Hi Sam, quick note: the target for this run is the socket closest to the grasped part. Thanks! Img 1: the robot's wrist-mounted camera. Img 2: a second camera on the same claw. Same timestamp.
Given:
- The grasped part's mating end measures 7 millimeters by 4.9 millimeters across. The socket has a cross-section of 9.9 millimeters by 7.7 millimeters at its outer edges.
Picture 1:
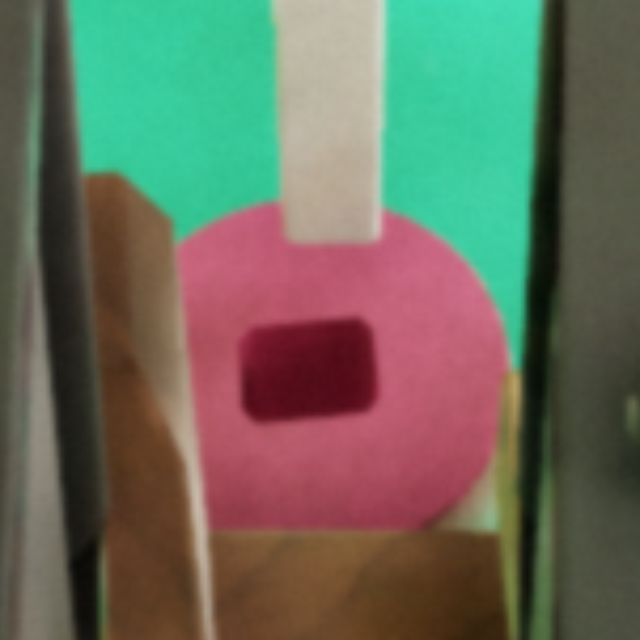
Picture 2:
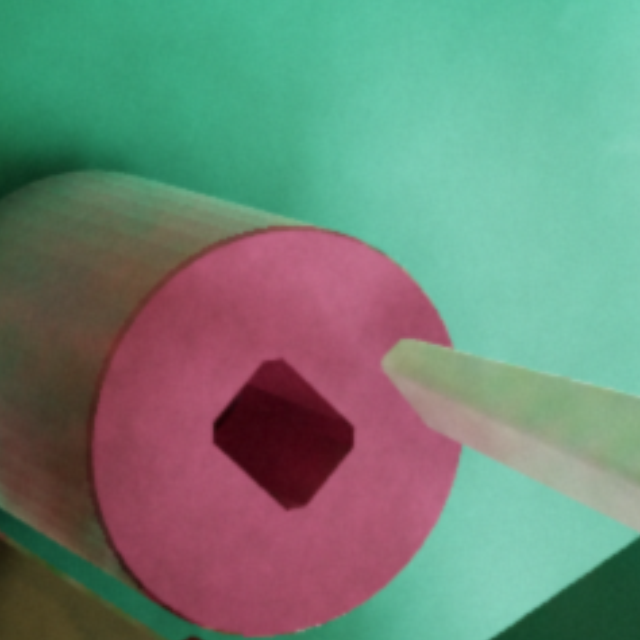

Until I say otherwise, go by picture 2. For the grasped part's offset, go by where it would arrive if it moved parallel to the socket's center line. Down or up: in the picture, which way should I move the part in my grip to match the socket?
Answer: down

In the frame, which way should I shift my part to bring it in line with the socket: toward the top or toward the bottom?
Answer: bottom

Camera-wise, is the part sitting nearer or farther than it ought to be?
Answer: farther

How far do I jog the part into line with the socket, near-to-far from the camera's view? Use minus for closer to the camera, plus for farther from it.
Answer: -5 mm

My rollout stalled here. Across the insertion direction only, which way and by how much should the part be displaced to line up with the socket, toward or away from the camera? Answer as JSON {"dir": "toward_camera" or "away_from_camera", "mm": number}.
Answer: {"dir": "toward_camera", "mm": 5}

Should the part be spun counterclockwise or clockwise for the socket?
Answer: Counterclockwise

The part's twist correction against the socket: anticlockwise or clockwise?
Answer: The twist correction is anticlockwise.
